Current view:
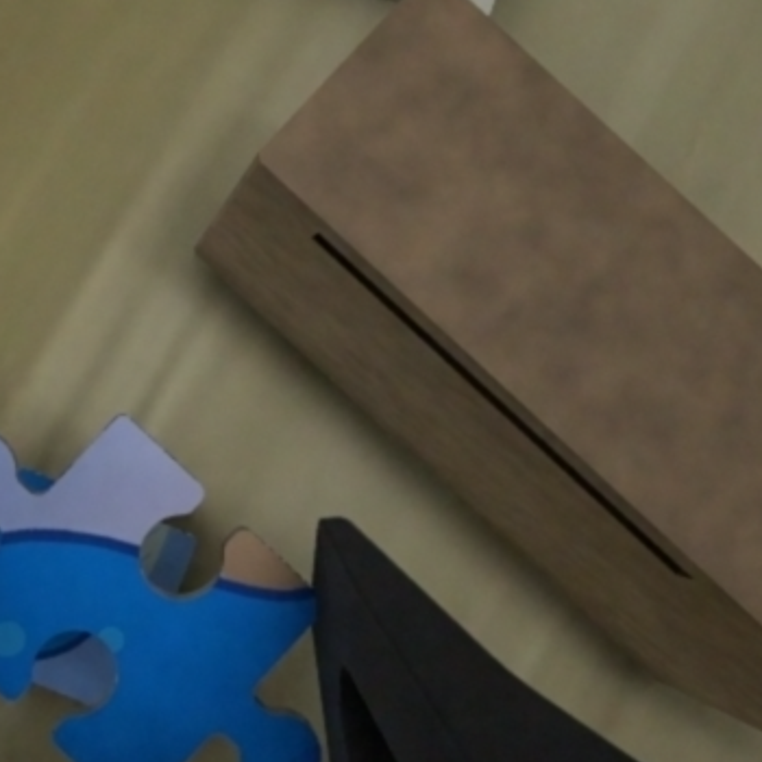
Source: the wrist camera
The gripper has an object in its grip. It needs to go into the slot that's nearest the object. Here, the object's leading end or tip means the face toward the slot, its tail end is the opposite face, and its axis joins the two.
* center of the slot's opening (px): (499, 405)
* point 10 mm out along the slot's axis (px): (439, 475)
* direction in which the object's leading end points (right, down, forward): [0.68, -0.73, 0.03]
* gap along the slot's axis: 27.8 mm
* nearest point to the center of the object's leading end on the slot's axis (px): (329, 602)
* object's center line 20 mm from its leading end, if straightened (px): (97, 650)
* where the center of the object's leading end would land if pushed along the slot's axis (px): (394, 316)
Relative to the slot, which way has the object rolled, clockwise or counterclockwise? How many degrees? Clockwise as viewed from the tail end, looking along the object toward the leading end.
2° clockwise
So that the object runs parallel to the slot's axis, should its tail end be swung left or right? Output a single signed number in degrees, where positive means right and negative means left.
1
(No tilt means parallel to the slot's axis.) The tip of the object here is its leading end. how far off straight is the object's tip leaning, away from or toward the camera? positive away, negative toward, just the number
-5°
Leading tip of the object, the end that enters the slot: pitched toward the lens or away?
Toward the lens
